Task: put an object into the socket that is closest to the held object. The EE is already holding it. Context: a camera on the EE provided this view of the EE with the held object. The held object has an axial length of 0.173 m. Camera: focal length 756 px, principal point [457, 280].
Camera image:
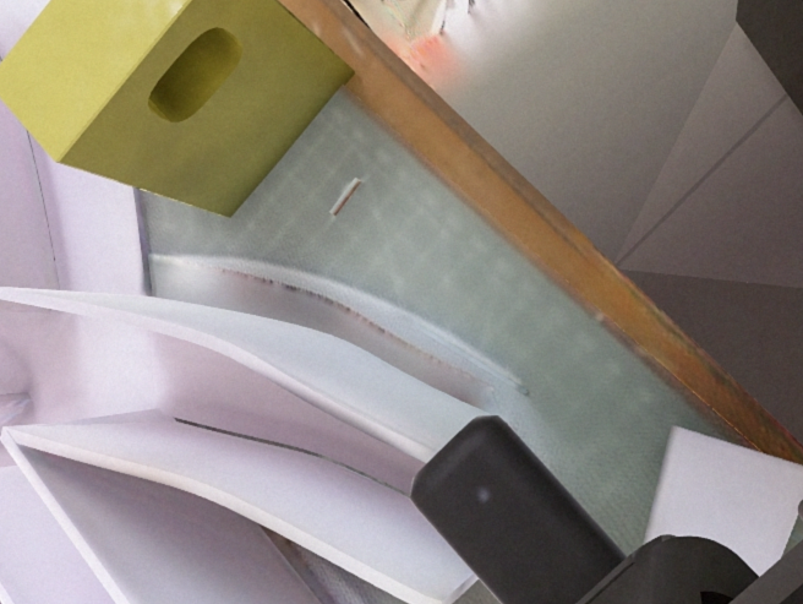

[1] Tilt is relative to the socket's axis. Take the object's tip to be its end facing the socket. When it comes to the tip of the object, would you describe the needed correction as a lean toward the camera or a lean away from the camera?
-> Away
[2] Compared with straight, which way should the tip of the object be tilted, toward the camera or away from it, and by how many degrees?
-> Away from the camera, 3°
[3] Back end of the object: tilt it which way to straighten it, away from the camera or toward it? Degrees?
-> Toward the camera, 3°
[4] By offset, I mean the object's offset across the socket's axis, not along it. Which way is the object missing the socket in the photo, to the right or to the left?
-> It's missing it to the left.
